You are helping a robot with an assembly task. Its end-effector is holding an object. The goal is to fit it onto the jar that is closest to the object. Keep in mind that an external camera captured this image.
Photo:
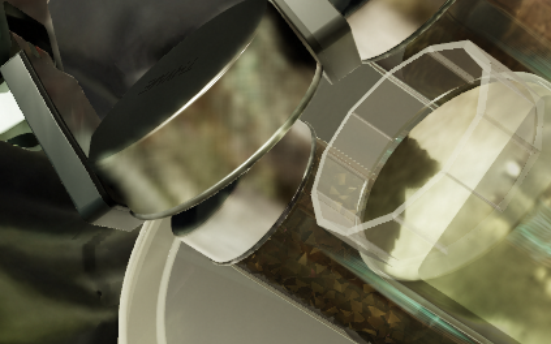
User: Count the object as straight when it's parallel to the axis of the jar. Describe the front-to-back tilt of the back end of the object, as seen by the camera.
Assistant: Leaning toward the camera
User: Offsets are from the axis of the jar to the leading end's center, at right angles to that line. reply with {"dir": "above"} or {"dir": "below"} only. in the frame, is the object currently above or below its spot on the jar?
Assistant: {"dir": "below"}
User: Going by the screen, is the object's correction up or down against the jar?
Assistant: The correction is up on the screen.
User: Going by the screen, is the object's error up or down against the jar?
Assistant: The error is down on the screen.
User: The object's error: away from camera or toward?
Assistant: Away from the camera.
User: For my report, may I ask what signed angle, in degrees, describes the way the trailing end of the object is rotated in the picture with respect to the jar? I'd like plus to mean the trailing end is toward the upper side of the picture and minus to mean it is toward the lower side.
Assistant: +15°
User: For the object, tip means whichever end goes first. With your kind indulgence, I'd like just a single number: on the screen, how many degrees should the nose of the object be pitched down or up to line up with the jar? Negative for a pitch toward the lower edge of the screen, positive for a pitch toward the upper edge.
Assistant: +15°
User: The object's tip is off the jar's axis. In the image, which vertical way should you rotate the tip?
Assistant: Up
